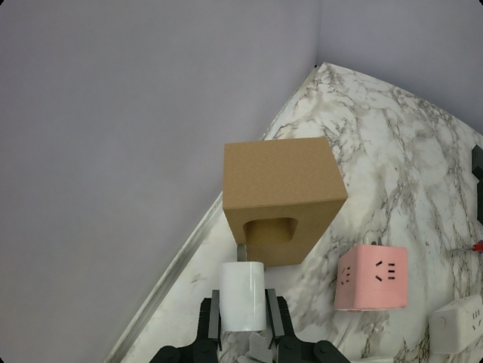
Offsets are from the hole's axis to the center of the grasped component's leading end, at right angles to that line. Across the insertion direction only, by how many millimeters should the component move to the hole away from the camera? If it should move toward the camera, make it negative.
-22 mm
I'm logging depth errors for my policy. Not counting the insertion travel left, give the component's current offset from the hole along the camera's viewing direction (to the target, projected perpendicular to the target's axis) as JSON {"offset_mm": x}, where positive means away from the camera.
{"offset_mm": 22}
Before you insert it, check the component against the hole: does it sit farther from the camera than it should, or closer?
Farther
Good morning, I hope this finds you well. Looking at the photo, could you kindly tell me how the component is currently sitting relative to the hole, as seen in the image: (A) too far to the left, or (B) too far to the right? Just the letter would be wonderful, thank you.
A
